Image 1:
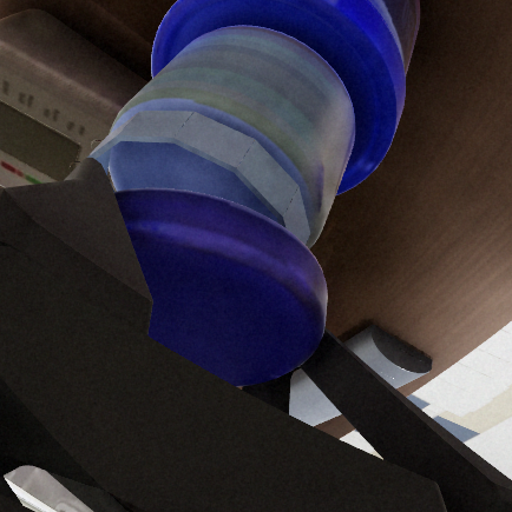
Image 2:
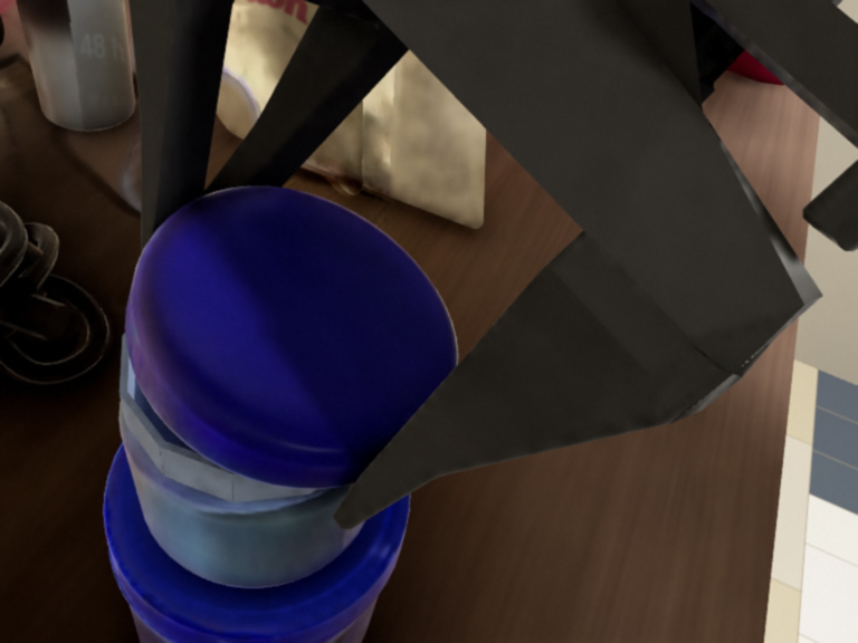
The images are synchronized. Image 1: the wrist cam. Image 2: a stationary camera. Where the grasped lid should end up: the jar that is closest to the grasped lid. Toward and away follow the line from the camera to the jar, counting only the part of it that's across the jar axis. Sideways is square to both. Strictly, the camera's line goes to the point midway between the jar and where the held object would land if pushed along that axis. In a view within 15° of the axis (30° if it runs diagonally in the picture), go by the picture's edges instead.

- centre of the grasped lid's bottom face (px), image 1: (190, 277)
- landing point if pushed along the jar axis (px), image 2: (290, 376)
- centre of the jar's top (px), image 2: (261, 355)
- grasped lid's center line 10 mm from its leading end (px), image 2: (307, 317)
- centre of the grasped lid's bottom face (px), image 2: (291, 348)
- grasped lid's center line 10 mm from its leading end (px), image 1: (180, 314)
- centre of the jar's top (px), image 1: (181, 230)
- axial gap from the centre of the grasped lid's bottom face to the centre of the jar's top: 8.4 mm
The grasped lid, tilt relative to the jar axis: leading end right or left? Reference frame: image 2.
left
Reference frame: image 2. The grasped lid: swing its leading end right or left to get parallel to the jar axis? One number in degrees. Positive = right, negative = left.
14
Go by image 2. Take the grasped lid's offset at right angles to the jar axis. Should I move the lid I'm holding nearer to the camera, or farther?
I should move it farther.
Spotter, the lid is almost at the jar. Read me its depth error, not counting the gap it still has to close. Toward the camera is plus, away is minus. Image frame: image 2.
+5.1 mm
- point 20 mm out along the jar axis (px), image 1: (136, 294)
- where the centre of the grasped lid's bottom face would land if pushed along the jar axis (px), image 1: (207, 251)
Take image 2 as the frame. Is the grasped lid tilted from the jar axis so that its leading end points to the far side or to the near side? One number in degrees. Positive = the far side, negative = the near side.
4
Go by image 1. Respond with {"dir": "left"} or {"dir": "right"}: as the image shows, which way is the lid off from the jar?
{"dir": "right"}
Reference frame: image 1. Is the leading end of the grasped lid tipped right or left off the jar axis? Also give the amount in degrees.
14° left
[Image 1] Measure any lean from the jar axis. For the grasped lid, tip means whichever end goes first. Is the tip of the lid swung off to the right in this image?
No.
